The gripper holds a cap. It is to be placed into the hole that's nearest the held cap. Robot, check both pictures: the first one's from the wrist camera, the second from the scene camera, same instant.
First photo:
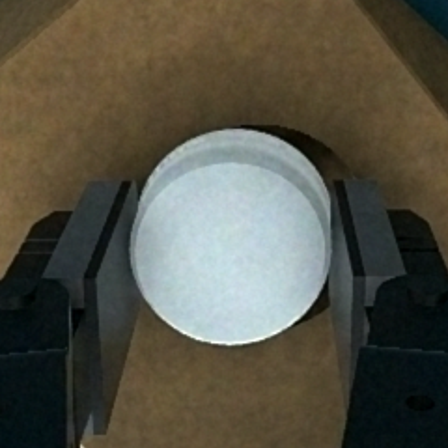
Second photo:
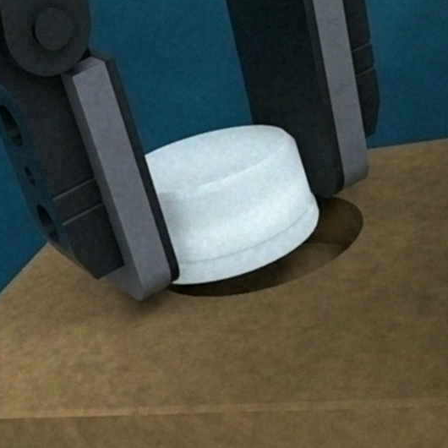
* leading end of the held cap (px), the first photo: [235, 221]
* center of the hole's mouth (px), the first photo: [259, 230]
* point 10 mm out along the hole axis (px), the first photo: [260, 251]
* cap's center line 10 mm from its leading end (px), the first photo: [234, 241]
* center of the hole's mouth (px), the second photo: [256, 242]
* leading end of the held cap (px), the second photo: [229, 240]
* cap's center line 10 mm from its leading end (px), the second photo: [212, 186]
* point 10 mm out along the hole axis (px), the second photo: [241, 187]
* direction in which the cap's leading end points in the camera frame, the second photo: [0.30, 0.83, 0.47]
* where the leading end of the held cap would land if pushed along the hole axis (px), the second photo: [231, 249]
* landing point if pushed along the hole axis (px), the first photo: [236, 218]

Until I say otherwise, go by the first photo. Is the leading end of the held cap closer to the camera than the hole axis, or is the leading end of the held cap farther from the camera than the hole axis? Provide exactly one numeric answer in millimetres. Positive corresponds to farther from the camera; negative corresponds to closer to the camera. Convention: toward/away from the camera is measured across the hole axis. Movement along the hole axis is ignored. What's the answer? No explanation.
-2.2

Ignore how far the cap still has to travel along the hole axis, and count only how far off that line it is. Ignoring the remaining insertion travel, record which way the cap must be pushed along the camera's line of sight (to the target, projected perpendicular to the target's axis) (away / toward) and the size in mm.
Away, 2.2 mm

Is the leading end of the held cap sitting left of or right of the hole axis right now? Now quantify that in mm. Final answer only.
3.8 mm left

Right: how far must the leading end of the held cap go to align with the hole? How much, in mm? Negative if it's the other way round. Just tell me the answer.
3.8

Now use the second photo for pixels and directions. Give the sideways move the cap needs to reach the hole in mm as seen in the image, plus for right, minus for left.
+4.3 mm
